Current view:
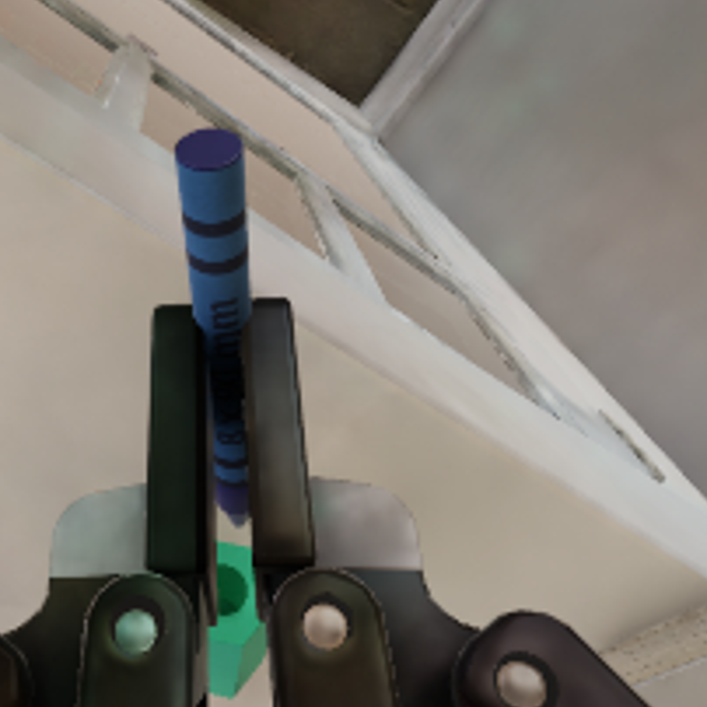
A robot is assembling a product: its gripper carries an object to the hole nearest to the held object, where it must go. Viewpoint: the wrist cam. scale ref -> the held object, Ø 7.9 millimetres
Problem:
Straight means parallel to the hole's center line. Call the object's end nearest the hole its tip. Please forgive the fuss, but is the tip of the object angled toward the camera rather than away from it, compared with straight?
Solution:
Yes
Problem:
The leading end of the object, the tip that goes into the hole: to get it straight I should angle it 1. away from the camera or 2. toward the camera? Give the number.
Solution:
1
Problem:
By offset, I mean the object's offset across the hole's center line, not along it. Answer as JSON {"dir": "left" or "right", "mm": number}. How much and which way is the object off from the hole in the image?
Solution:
{"dir": "right", "mm": 1.7}
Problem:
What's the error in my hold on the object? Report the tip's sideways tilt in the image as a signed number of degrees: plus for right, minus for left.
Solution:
6°
